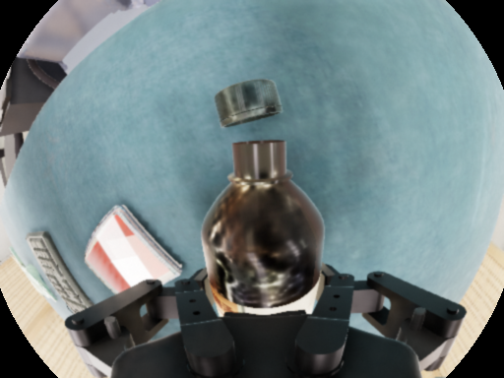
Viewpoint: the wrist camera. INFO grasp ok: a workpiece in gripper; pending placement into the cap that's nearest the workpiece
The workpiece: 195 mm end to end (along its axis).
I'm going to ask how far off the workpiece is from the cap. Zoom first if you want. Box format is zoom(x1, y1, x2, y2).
zoom(150, 70, 380, 300)
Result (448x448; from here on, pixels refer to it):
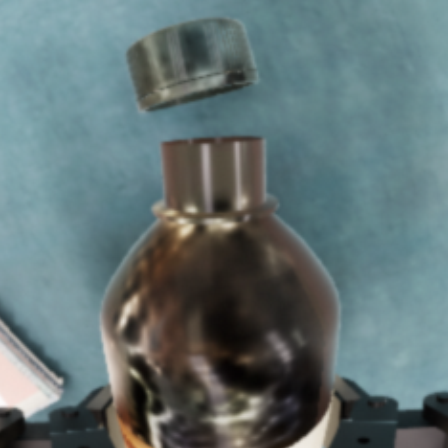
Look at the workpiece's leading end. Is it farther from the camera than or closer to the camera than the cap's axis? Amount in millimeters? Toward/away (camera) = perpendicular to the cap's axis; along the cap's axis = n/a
Hard to tell from this view: somewhere between 26.0 mm closer and 3.0 mm farther. I'd look again from closer, or from another side.
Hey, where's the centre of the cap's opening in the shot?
(199, 96)
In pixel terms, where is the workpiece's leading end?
(212, 139)
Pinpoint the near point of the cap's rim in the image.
(198, 92)
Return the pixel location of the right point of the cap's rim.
(254, 83)
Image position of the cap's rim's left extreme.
(144, 111)
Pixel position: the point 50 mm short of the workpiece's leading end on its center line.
(220, 323)
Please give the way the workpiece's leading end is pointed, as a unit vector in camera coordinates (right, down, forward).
[-0.06, -0.95, -0.30]
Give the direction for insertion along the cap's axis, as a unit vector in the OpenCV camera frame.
[-0.25, -0.92, -0.29]
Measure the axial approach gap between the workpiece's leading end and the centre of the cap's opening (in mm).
11.0 mm
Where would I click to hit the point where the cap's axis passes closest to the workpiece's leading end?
(210, 139)
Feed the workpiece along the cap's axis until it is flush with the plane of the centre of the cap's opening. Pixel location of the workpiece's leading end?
(200, 95)
